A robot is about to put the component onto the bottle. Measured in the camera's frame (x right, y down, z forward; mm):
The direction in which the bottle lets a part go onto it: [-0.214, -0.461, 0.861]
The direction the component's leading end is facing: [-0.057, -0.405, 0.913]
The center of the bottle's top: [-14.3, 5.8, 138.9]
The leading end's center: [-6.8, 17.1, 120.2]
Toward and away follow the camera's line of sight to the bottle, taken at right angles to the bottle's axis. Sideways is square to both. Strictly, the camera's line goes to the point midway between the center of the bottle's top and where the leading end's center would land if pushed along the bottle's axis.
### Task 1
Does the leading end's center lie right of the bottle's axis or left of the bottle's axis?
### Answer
right
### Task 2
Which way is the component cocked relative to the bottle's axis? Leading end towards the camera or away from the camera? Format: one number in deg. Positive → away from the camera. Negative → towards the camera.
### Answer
6
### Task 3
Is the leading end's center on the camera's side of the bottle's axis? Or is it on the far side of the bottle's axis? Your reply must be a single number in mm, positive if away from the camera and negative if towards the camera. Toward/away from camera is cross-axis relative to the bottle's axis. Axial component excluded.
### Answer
1.6
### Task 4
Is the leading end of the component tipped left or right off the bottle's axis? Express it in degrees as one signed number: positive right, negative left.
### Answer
8
